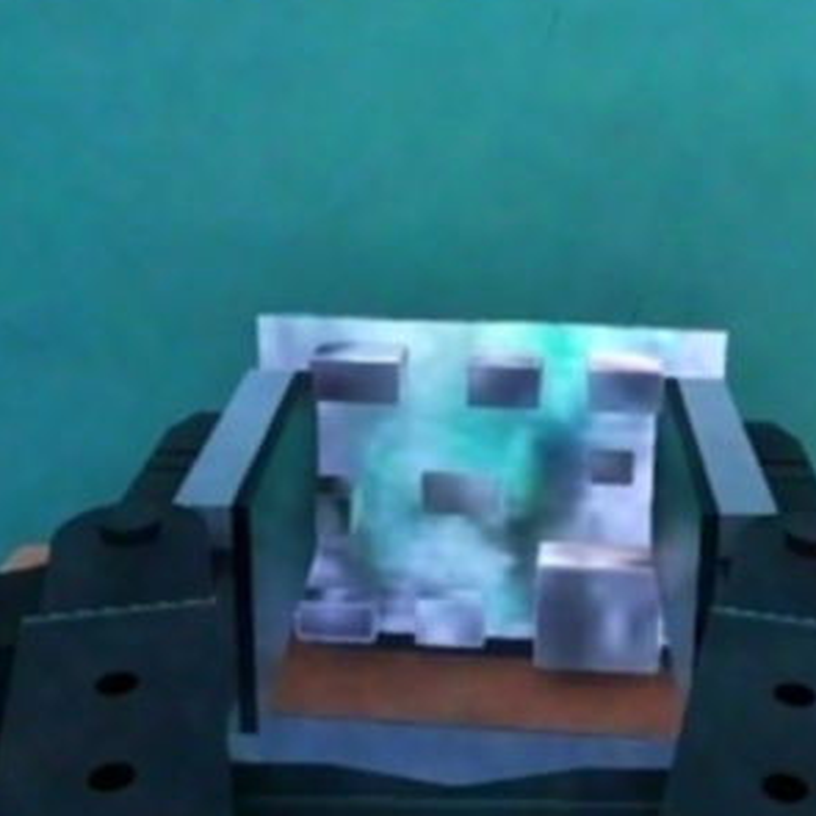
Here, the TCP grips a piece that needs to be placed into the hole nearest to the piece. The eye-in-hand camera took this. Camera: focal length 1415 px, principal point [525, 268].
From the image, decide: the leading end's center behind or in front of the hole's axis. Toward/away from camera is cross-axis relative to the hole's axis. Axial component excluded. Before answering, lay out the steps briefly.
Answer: Leading end at [484, 650], hole at [513, 631]
Gap along the axis ≈ 1.8 mm
Pushed straight in, it lands at [483, 664]
Its miss has a component of 33.4 px toward the viewer
Scale that way ≈ 4.19 px/mm
Offset = 33.4 / 4.19 = 8.0 mm
Final answer: in front

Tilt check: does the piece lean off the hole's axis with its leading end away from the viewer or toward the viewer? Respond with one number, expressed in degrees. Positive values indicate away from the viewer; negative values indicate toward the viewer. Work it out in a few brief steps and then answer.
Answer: If it were straight, the piece would be seen about 61° from end-on
It's seen about 61° from end-on
Its rear end leans 61 - 61 = 0°
Final answer: 0

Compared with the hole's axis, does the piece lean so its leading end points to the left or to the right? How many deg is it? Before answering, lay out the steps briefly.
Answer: Leading end at [484, 650]
30 mm back along its center line: [487, 403]
If it were straight, that would be at [490, 403]
The difference has a component of 3.2 px to the left
At about 9.06 px/mm, that's 3.2 / 9.06 = 0.4 mm
Its rear end leans asin(0.4 / 30) = 1° that way, so its leading end points to the right
Final answer: right, 1°
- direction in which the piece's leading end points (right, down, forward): [-0.02, 0.97, 0.24]
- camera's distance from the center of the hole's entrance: 17.7 cm
